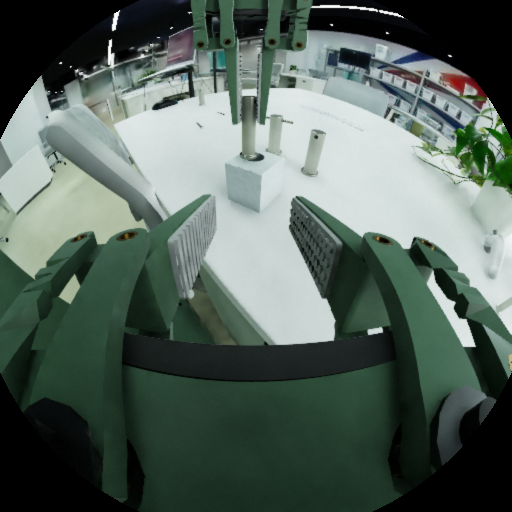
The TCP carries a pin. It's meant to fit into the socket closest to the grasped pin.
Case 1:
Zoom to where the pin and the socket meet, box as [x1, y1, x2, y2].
[200, 80, 300, 180]
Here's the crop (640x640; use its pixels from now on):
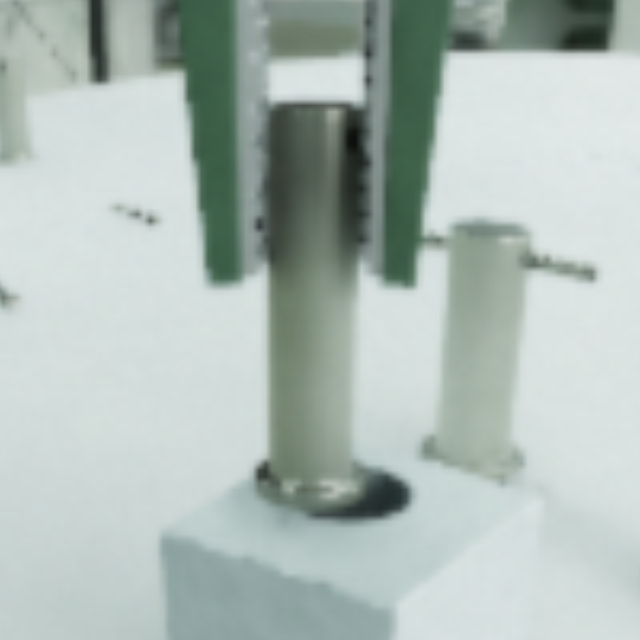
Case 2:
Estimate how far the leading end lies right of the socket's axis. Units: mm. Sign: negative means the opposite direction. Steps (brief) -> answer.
Leading end at (311, 489), socket at (347, 492)
Gap along the axis ≈ 1.4 mm
Pushed straight in, it lands at (310, 497)
Its miss has a component of 36.3 px left
Scale that way ≈ 6.16 px/mm
Offset = 36.3 / 6.16 = 5.9 mm
=> -5.9
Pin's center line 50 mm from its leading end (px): (313, 193)
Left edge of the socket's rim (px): (281, 491)
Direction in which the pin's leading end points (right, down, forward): [-0.02, 0.61, 0.80]
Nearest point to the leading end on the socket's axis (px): (347, 484)
